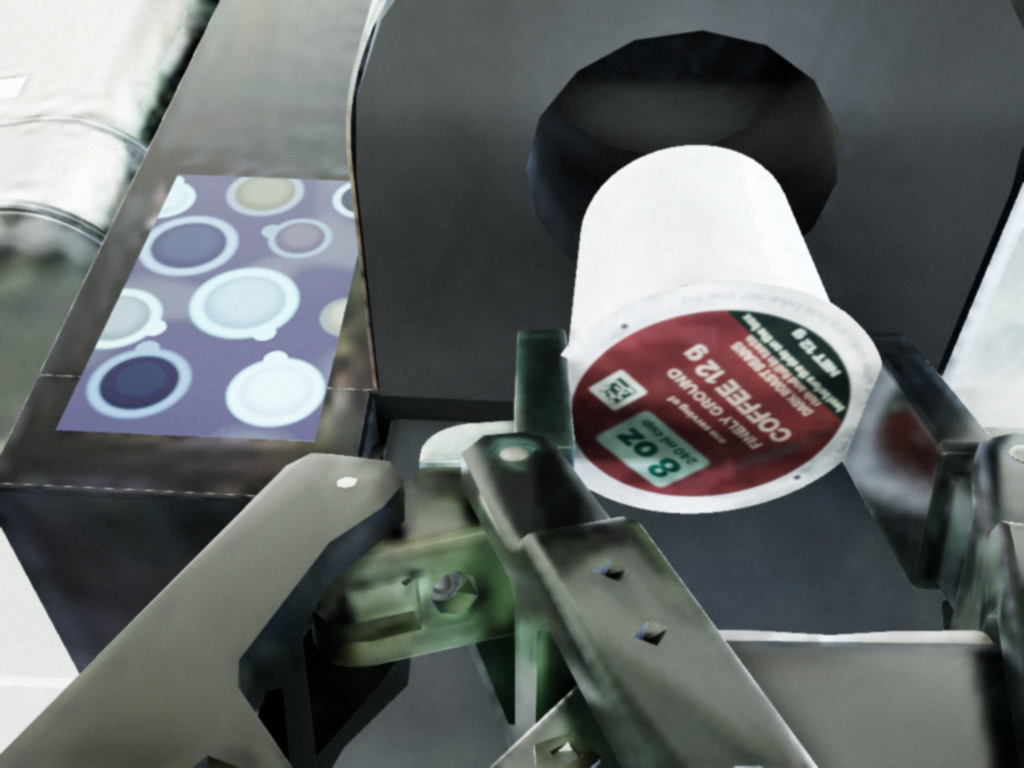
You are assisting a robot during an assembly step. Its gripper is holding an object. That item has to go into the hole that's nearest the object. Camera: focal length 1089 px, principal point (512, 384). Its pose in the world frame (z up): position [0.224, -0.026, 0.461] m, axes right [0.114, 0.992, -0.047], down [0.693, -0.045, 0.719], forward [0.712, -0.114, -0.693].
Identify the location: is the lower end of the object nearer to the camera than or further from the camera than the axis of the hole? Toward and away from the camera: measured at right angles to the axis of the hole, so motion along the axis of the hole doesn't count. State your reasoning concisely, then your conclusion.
Leading end at (682, 225), hole at (680, 173)
Gap along the axis ≈ 9.8 mm
Pushed straight in, it lands at (679, 192)
Its miss has a component of 18.8 px further from the camera
Scale that way ≈ 4.5 px/mm
Offset = 18.8 / 4.5 = 4.2 mm
So: Further
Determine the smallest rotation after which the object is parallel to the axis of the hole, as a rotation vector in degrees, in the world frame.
[1, 0, 0]
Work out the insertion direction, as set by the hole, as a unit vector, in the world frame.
[0.00, 0.00, -1.00]
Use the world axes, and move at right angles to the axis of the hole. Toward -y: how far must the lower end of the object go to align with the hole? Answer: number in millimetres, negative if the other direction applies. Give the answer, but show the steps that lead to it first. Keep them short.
Move to the right ≈ 0.6 mm, along [-0.08, 1.00, 0.00]
Move further from the camera ≈ -4.2 mm, along [1.00, 0.08, 0.00]
y: 0.6 × 1.0 + -4.2 × 0.08 = 0.3 mm
So: -0.3
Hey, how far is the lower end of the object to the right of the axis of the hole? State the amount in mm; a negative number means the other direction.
-0.6
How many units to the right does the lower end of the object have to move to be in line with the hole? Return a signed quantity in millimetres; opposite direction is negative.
0.6
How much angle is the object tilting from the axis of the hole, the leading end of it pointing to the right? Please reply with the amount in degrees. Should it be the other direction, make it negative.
-1
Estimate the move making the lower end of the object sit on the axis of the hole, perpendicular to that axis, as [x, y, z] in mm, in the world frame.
[-4.2, 0.3, 0.0]
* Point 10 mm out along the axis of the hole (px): (684, 206)
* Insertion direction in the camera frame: [0.05, -0.72, 0.69]
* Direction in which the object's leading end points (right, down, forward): [0.02, -0.72, 0.69]
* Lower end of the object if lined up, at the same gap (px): (684, 205)
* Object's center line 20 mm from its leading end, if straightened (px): (690, 300)
